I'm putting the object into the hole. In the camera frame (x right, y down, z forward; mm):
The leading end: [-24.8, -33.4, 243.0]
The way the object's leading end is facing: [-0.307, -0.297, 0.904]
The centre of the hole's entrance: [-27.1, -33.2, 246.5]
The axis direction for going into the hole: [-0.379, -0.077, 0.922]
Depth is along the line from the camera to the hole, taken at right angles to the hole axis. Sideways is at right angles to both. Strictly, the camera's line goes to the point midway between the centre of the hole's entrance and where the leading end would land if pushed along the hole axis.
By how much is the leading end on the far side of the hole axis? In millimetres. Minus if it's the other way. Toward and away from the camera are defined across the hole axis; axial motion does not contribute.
0.8
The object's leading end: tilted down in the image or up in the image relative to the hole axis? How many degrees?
12° up
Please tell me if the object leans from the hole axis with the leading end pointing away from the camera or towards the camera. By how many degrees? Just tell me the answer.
6° away
